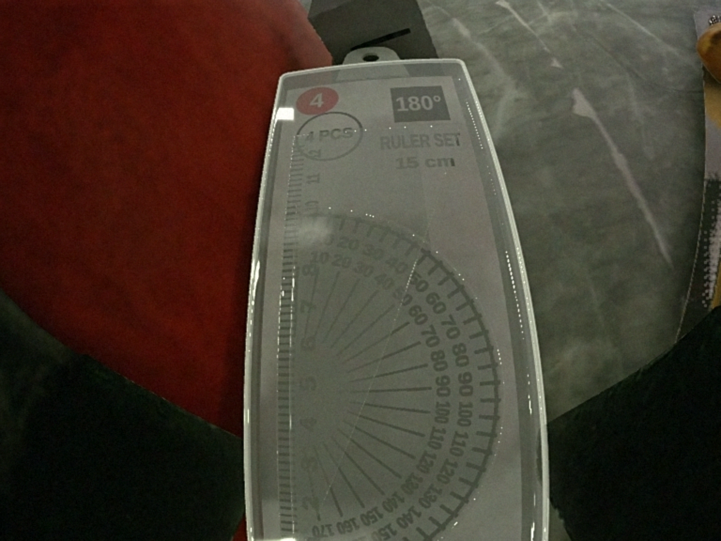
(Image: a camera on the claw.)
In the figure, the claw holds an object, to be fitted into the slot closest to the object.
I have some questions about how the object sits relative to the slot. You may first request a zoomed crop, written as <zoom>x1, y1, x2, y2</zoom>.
<zoom>190, 0, 470, 280</zoom>
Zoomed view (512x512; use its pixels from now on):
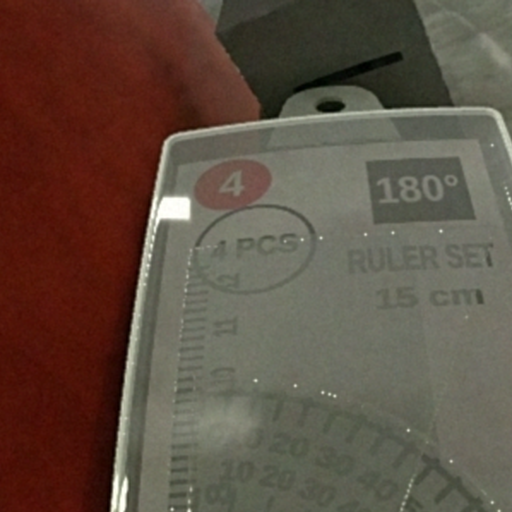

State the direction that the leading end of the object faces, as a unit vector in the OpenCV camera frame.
[-0.02, -0.93, 0.38]

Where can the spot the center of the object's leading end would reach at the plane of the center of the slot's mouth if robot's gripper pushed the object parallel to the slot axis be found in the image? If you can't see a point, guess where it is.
(329, 81)

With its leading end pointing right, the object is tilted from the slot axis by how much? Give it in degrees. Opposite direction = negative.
0

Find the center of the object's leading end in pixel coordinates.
(329, 88)

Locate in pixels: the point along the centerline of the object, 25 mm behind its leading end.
(334, 151)

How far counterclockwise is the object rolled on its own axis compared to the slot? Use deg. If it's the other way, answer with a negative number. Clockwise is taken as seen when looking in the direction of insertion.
-18

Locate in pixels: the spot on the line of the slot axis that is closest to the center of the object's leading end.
(347, 80)

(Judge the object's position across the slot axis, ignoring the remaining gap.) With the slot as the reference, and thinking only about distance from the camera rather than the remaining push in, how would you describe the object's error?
Further from the camera than the target

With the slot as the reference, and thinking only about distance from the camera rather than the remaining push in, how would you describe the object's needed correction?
Closer to the camera

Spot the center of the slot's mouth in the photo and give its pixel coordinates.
(346, 73)

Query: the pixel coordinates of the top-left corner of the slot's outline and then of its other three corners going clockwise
(290, 88), (400, 50), (404, 59), (296, 97)

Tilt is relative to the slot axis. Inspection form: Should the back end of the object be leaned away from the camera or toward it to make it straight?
The back end should be leaned 2° toward the camera.
